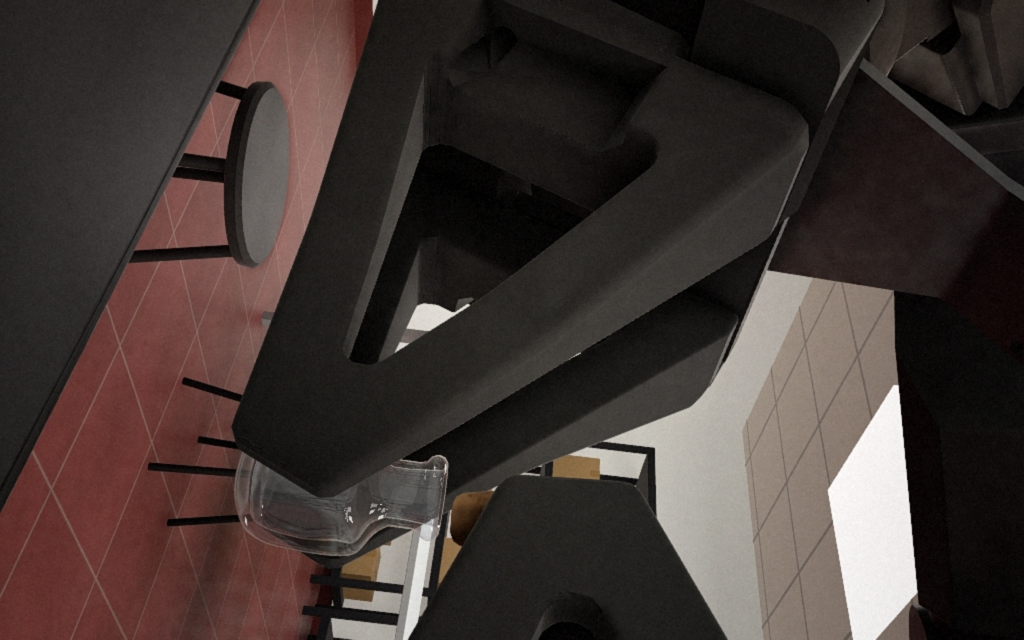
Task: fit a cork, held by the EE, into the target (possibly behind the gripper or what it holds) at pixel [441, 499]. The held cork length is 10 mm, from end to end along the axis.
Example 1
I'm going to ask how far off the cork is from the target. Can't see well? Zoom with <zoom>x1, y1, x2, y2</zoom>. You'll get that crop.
<zoom>370, 460, 530, 620</zoom>
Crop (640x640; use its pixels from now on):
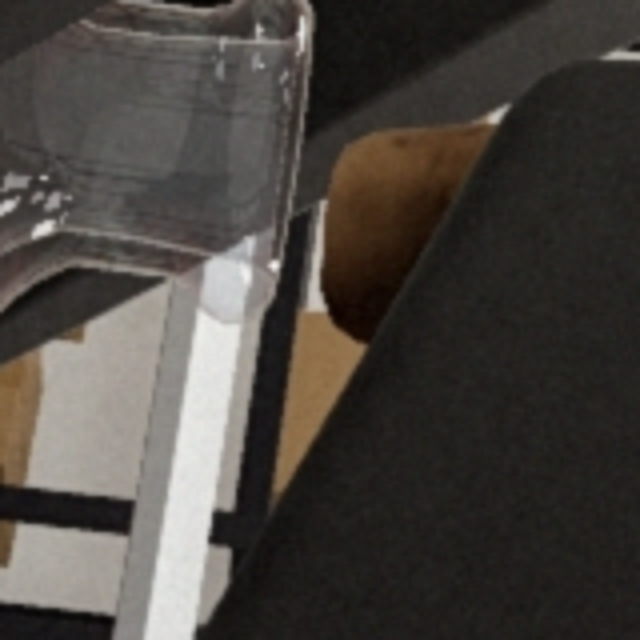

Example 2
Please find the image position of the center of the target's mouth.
[287, 156]

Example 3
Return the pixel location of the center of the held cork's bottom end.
[333, 230]

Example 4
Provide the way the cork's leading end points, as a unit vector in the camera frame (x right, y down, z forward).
[-0.97, -0.06, 0.22]

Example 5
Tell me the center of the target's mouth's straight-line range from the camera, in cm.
11.9 cm

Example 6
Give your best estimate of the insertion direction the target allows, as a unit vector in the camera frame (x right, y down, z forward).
[-0.99, -0.12, -0.01]

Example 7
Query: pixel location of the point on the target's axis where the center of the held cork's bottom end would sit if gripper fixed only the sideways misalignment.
[352, 163]

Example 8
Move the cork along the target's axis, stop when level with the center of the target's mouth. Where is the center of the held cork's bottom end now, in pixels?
[259, 222]

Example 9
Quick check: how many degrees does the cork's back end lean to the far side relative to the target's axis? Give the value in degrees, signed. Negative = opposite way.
-14

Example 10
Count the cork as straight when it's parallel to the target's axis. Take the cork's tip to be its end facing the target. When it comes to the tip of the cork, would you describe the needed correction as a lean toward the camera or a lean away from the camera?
Toward

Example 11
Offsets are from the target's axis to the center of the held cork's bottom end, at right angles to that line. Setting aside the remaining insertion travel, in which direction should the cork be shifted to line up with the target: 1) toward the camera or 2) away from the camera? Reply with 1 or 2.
2
